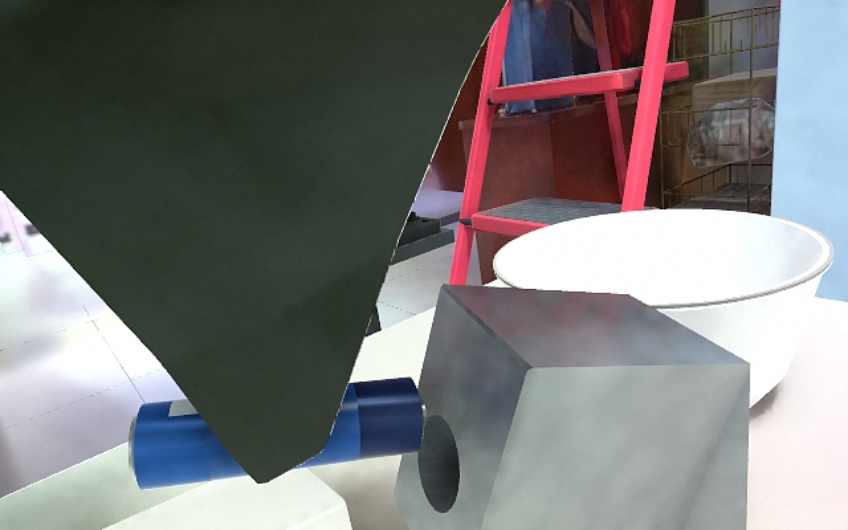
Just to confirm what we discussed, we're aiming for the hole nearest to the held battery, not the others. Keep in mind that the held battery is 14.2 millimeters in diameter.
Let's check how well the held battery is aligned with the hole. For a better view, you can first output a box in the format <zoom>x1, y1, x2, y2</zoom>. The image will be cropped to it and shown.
<zoom>120, 110, 540, 530</zoom>
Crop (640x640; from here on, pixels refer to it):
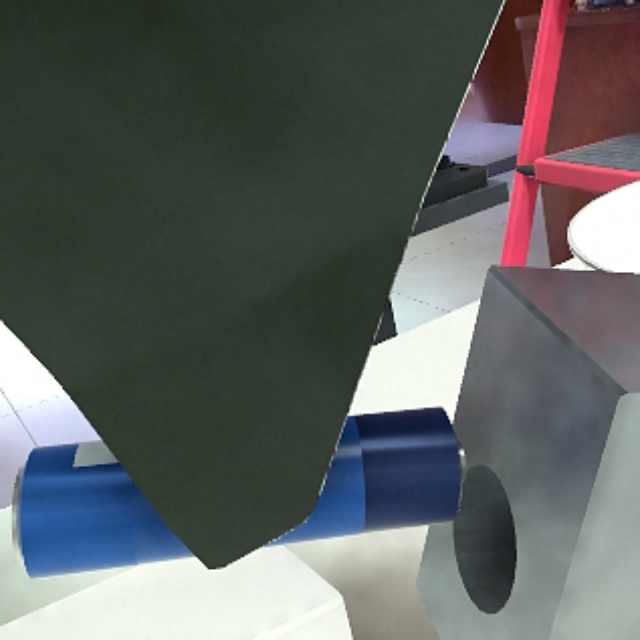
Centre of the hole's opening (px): [482, 537]

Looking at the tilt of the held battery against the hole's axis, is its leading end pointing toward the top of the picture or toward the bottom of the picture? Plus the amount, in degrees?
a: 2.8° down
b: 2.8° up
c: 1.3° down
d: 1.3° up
b
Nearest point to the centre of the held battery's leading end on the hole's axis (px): [463, 539]
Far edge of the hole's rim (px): [453, 537]
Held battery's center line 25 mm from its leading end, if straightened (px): [262, 472]
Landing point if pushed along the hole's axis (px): [479, 460]

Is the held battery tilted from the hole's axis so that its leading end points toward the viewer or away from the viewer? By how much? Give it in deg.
11.2° toward

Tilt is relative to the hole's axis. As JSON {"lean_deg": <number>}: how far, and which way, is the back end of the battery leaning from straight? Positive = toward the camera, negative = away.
{"lean_deg": -11.2}
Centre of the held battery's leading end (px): [460, 461]

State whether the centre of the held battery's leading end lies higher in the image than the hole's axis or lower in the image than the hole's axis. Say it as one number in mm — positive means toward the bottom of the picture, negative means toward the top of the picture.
-9

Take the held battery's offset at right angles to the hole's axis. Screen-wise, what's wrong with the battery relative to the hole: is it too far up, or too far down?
It's too far up on the screen.
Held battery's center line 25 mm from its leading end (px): [258, 485]
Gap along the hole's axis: 3 mm
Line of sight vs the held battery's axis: 76.0°
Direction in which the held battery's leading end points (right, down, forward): [0.96, -0.04, 0.26]
